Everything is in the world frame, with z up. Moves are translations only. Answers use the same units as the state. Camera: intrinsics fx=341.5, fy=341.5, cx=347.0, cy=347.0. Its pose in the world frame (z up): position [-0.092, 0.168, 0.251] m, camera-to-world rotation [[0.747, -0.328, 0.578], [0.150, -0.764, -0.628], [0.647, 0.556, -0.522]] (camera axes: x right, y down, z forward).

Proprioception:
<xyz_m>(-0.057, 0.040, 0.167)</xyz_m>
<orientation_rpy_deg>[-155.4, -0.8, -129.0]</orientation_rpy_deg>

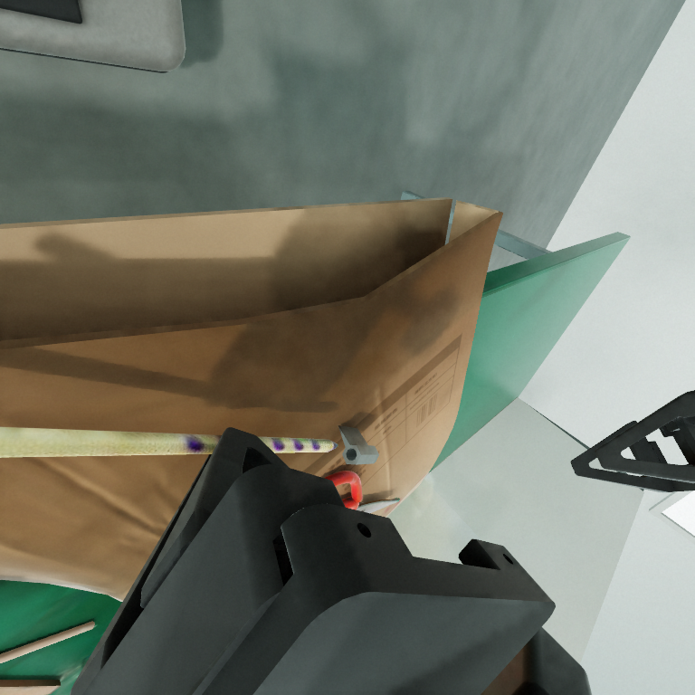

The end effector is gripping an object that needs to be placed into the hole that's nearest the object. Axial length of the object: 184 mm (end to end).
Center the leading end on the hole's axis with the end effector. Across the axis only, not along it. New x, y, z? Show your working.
Now at (-0.057, 0.040, 0.167)
Move by (-0.005, -0.005, 0.000)
x: -0.057 - 0.005 = -0.062
y: 0.040 - 0.005 = 0.035
z: 0.167 + 0.000 = 0.167
Answer: (-0.062, 0.035, 0.167)
